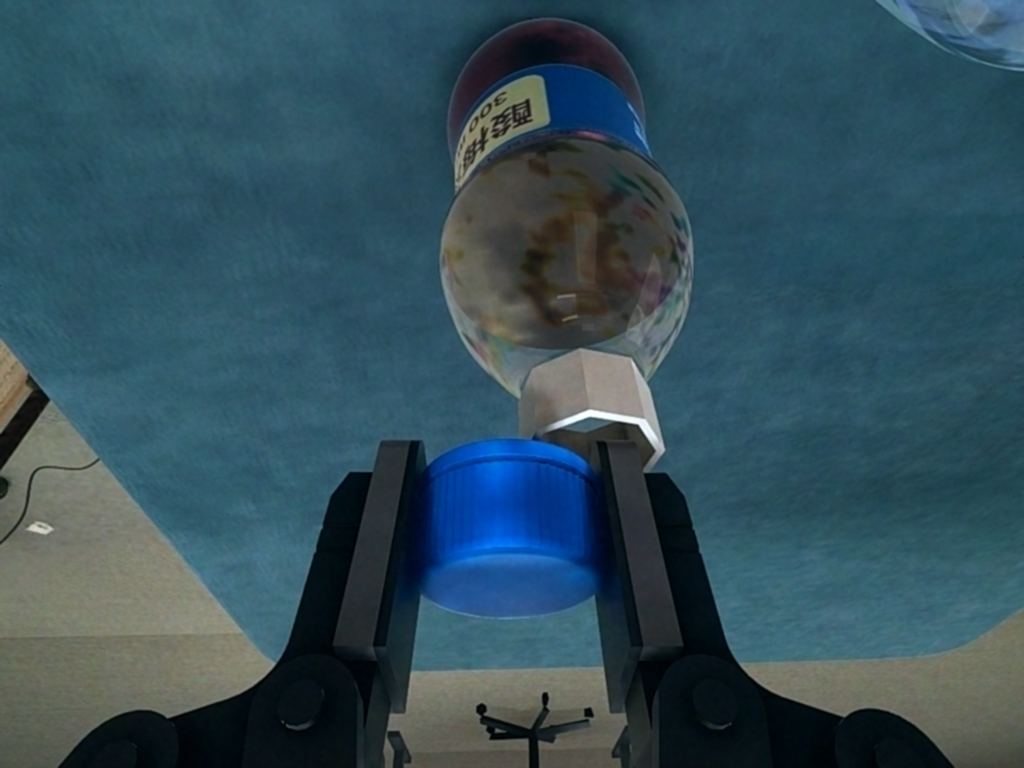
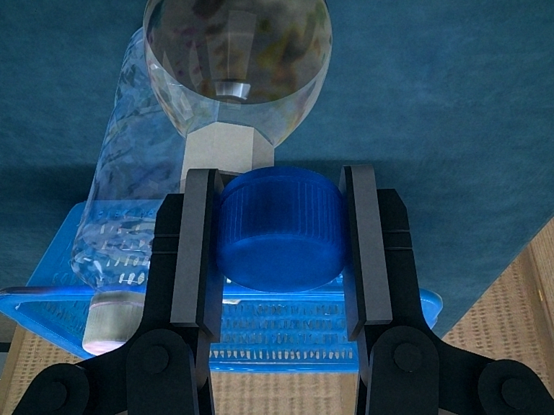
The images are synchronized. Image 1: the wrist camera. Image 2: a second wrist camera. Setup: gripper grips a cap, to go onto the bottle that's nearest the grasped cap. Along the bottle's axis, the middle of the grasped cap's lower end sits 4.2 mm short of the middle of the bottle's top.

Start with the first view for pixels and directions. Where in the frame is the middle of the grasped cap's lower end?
[508, 487]
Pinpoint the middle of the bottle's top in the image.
[591, 457]
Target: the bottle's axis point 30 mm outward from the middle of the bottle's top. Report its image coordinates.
[616, 628]
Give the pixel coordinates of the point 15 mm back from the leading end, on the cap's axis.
[509, 571]
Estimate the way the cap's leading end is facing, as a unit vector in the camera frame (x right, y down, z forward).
[-0.01, -0.77, 0.64]
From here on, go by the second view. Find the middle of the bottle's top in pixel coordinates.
[225, 196]
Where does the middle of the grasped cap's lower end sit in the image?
[281, 204]
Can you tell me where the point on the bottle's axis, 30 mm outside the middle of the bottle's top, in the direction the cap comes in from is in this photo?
[215, 307]
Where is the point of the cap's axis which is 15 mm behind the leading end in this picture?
[280, 257]
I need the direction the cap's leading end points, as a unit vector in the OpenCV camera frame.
[0.01, -0.82, 0.57]
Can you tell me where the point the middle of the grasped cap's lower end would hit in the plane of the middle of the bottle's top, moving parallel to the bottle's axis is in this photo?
[281, 190]
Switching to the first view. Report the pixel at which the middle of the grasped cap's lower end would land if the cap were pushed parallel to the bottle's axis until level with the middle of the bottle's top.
[507, 467]
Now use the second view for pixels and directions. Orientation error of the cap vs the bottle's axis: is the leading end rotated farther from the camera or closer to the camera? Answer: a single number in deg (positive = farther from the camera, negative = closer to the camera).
4
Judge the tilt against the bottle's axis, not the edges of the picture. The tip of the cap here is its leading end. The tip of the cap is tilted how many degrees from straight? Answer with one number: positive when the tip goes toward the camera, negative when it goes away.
-4°
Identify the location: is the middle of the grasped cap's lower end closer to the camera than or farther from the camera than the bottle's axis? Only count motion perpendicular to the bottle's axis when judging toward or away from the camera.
Closer
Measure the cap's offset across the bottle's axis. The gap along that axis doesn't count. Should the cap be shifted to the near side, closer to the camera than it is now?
No
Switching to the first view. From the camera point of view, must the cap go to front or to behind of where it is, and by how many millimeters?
To front, 1.3 mm
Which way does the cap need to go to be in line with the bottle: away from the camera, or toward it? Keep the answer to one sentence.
It needs to go toward the camera.
